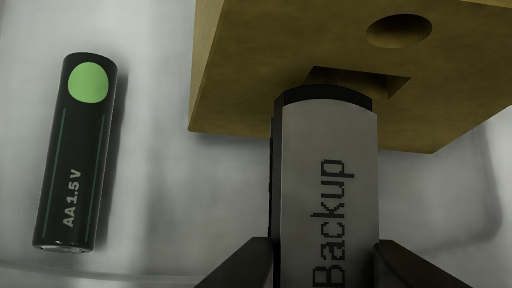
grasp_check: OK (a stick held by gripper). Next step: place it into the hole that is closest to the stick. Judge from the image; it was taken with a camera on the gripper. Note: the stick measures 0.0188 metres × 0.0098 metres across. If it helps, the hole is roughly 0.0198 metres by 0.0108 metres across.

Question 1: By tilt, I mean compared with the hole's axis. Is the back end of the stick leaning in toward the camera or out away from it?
away
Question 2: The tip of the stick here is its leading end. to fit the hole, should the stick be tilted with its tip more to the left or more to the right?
left
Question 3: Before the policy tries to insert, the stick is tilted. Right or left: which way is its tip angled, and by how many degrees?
Right, 2 degrees
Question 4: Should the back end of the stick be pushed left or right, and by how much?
Right, 2°
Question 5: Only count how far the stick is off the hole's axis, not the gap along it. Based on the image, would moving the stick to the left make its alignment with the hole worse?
Yes
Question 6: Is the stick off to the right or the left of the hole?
It's off to the left.
